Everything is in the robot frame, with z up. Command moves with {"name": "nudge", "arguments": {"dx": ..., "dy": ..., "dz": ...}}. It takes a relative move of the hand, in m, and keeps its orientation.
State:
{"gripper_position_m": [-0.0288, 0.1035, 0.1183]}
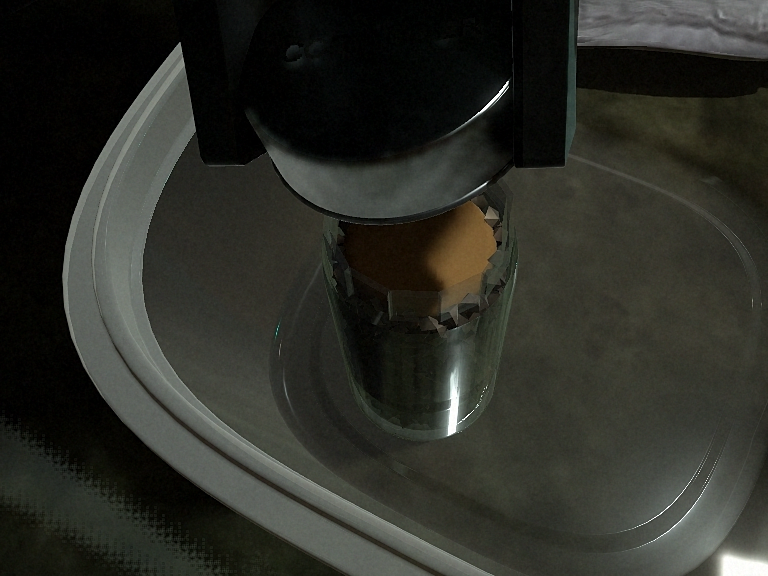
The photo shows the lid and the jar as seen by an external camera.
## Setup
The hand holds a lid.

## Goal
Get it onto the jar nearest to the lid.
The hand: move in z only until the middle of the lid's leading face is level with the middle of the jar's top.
{"name": "nudge", "arguments": {"dx": 0.0000, "dy": 0.0000, "dz": -0.0332}}
